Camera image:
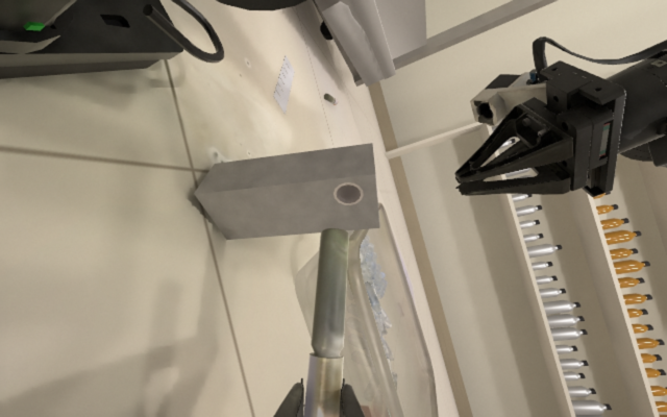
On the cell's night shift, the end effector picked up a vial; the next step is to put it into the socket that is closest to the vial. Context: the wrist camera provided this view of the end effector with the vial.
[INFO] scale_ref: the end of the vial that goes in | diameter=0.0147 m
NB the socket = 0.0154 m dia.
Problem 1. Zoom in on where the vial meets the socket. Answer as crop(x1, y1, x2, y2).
crop(240, 110, 450, 320)
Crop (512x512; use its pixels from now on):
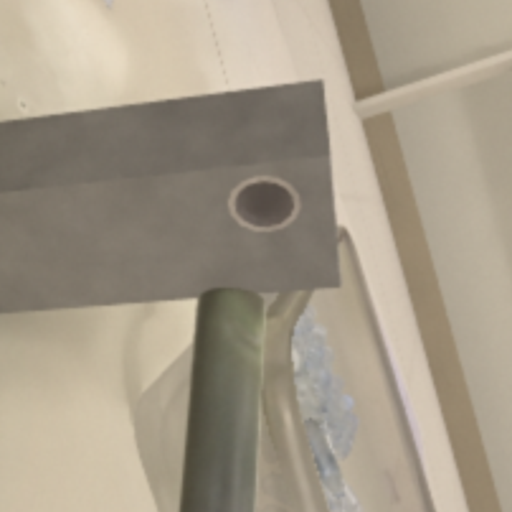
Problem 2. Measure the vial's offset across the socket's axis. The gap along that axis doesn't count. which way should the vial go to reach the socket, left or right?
right
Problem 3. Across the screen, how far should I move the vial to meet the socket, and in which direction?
6.5 mm to the right
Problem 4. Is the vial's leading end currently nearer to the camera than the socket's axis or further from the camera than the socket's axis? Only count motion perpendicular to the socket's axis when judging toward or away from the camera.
Nearer
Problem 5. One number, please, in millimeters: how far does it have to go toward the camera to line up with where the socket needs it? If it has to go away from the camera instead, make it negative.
-4.5 mm
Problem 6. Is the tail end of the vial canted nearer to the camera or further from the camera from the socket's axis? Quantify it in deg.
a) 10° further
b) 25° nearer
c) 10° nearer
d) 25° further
d
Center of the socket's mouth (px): (264, 205)
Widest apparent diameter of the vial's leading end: 68 px
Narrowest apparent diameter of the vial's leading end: 19 px
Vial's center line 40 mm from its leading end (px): (217, 501)
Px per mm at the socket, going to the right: 3.9
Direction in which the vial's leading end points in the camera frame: [0.07, -0.93, 0.36]
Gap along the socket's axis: 35.5 mm
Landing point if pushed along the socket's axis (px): (239, 190)
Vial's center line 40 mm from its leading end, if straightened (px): (219, 479)
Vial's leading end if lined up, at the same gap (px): (261, 311)
